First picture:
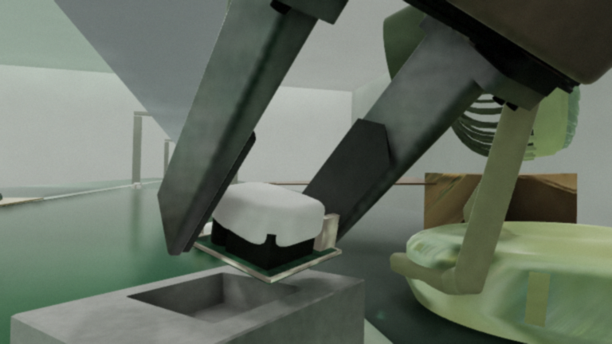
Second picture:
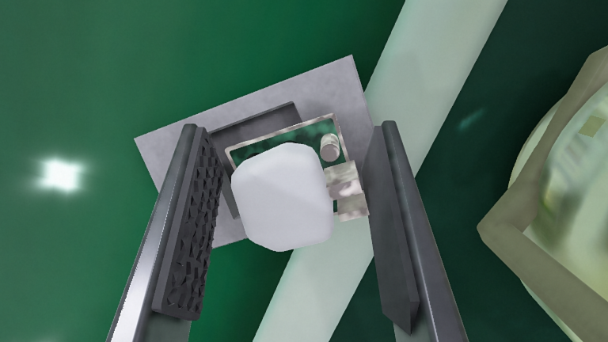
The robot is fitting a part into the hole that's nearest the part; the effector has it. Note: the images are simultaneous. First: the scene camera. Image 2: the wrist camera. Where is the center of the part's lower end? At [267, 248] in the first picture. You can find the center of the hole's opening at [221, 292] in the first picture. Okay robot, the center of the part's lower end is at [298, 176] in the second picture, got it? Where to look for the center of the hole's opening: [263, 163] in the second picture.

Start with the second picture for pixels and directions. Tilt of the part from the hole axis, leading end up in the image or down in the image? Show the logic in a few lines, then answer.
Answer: Leading end at [298, 176]
20 mm back along its center line: [292, 205]
If it were straight, that would be at [291, 191]
The difference has a component of 14.2 px down in the image
At about 3.17 px/mm, that's 14.2 / 3.17 = 4.5 mm
Its rear end leans asin(4.5 / 20) = 13° that way, so its leading end points up in the image
Answer: up

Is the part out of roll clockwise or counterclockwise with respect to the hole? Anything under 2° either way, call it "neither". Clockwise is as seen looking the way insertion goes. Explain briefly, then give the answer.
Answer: Across its leading end, its midline runs from [247, 191] to [354, 160]
Matched to the hole, that would run from [247, 192] to [354, 159]
So it's rolled about 1° clockwise
Answer: neither

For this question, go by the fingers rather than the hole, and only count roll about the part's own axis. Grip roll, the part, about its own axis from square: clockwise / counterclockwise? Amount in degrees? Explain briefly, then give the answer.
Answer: Across its leading end, its midline runs from [247, 191] to [354, 160]
Square in the fingers, that would run from [242, 175] to [356, 178]
So it's rolled about 19° counterclockwise
Answer: counterclockwise, 19°

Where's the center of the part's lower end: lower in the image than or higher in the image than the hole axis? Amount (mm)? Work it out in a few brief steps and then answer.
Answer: Leading end at [298, 176], hole at [263, 163]
Gap along the axis ≈ 13.4 mm
Pushed straight in, it lands at [301, 169]
Its miss has a component of 6.2 px down in the image
Scale that way ≈ 2.34 px/mm
Offset = 6.2 / 2.34 = 2.6 mm
Answer: lower, 2.6 mm
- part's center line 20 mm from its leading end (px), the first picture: [275, 193]
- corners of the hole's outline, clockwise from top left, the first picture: [124, 296], [225, 271], [307, 288], [213, 323]
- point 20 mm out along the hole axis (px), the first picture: [222, 231]
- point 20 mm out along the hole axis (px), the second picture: [250, 172]
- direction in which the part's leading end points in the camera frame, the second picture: [0.08, -0.42, 0.91]
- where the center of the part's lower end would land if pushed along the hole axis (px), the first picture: [266, 287]

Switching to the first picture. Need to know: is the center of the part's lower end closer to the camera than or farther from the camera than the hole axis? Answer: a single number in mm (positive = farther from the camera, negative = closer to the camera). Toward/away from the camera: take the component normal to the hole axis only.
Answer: 5.3

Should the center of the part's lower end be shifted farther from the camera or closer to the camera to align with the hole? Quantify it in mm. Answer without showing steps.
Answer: closer, 5.3 mm
